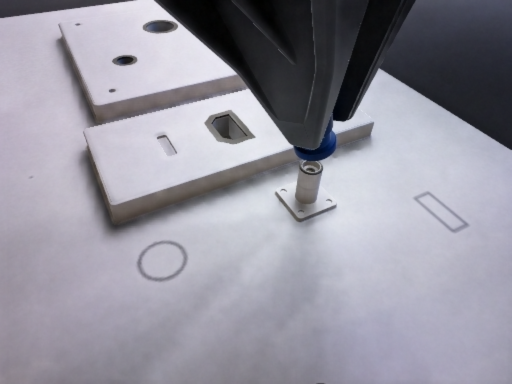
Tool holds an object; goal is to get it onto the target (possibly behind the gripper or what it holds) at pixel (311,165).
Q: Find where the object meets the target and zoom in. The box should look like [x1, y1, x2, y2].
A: [260, 110, 360, 210]
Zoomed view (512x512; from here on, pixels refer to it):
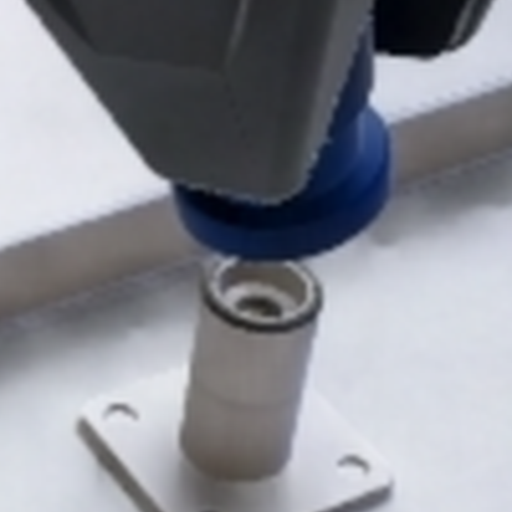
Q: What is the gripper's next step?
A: Swing the object's top 13.0° right and 9.8° to the far side, pivoting on its leading end. Move the object 2.2 mm to the far side. Then guide it straight on.
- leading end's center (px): [282, 187]
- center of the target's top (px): [262, 286]
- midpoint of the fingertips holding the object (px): [326, 103]
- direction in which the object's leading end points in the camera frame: [0.22, 0.61, 0.76]
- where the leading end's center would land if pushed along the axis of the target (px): [261, 307]
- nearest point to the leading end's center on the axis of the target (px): [283, 167]
